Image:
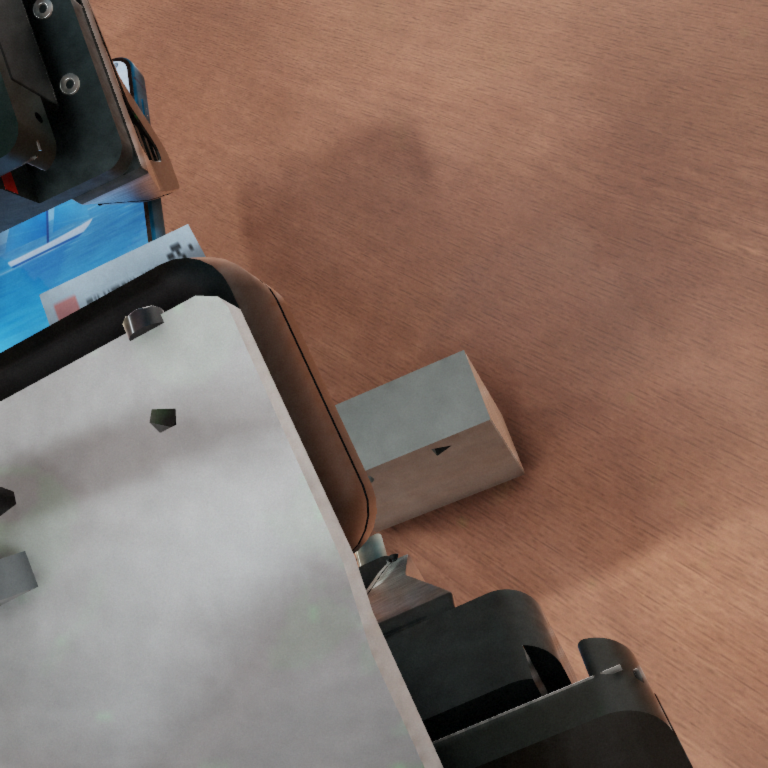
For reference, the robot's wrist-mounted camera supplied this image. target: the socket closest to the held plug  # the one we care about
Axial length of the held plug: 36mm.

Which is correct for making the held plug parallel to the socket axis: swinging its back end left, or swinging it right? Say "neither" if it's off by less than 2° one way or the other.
neither
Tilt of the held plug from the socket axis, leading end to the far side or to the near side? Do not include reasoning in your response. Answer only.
far side
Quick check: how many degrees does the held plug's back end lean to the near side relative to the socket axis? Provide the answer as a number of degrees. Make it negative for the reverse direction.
13
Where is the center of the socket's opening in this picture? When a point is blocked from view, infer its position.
(353, 485)
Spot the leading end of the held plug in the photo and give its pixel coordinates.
(367, 539)
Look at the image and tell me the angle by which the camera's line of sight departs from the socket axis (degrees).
69
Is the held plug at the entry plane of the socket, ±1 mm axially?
no
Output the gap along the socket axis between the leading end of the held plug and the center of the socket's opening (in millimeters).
15
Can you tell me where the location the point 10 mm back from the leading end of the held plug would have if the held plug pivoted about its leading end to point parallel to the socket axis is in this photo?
(376, 575)
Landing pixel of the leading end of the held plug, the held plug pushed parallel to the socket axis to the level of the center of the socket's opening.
(353, 488)
